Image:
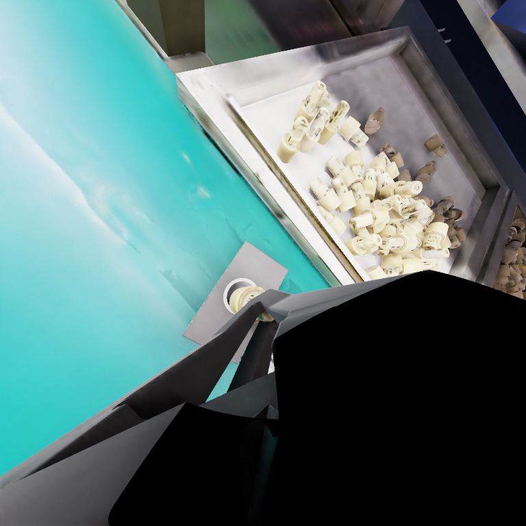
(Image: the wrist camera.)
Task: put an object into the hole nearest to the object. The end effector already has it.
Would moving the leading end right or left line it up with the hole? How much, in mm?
right, 1 mm

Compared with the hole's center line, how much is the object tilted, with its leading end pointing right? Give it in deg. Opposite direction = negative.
-11

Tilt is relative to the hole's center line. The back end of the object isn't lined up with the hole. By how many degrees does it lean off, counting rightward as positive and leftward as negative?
+11°

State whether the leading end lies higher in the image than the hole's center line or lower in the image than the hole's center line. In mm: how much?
lower, 3 mm
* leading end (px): (242, 301)
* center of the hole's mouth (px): (241, 296)
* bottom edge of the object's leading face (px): (242, 315)
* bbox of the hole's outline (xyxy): [226, 281, 256, 311]
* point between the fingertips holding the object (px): (268, 304)
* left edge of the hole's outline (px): (226, 296)

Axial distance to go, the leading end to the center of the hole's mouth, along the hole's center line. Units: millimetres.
Can't tell exactly when looking along the axis: probably 0 to 12 mm. A side view would help.
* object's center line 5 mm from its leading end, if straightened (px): (243, 302)
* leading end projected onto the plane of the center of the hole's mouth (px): (240, 300)
